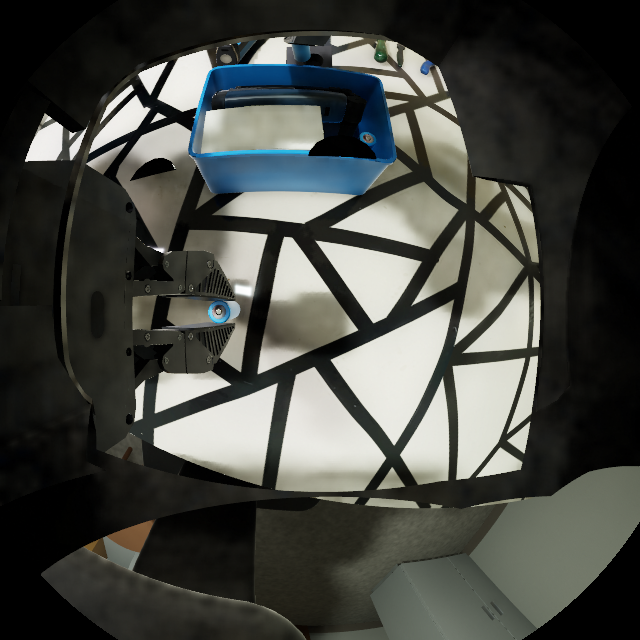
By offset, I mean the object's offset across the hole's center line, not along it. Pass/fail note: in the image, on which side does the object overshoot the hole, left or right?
Left

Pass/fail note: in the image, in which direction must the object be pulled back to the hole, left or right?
Right

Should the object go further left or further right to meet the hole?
right
